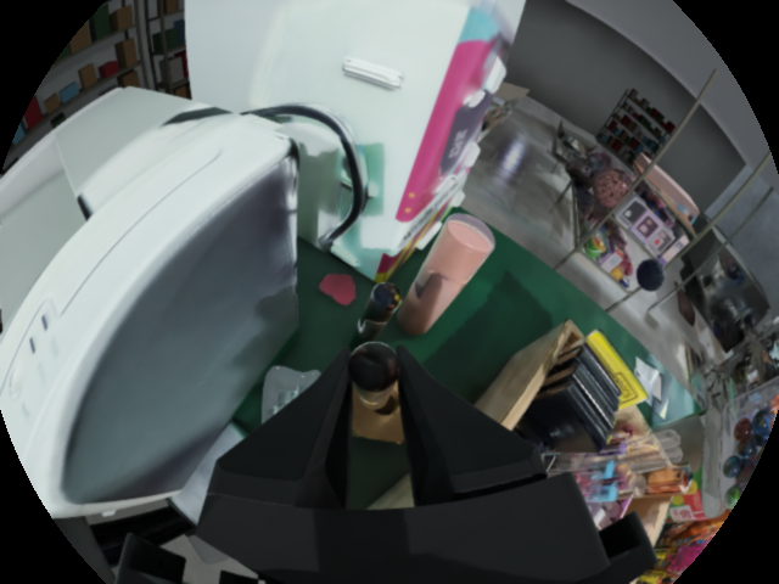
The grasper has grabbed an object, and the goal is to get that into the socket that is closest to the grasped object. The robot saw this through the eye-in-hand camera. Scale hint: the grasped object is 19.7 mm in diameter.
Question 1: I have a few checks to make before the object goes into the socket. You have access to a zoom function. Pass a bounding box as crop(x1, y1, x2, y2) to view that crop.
crop(300, 330, 430, 460)
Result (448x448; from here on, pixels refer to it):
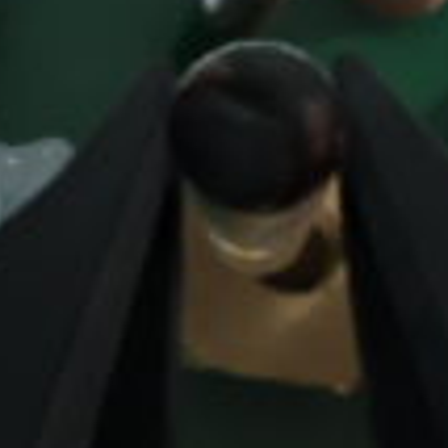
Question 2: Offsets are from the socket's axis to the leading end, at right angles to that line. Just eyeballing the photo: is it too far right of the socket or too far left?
It's too far left.
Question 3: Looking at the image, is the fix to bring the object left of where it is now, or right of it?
The fix is to bring it right.
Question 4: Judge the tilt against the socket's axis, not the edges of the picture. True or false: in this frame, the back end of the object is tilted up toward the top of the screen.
False
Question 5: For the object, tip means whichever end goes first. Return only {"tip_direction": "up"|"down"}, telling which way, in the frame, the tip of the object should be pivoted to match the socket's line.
{"tip_direction": "down"}
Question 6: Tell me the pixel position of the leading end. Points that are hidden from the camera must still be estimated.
(257, 228)
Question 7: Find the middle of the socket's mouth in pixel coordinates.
(294, 243)
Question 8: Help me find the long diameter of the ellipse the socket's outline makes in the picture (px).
105 px
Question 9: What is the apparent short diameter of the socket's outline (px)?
100 px
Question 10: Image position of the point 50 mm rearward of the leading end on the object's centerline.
(257, 191)
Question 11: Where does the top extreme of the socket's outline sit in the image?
(294, 193)
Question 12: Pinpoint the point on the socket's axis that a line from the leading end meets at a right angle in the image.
(313, 228)
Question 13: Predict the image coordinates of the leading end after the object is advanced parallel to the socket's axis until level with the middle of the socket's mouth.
(242, 243)
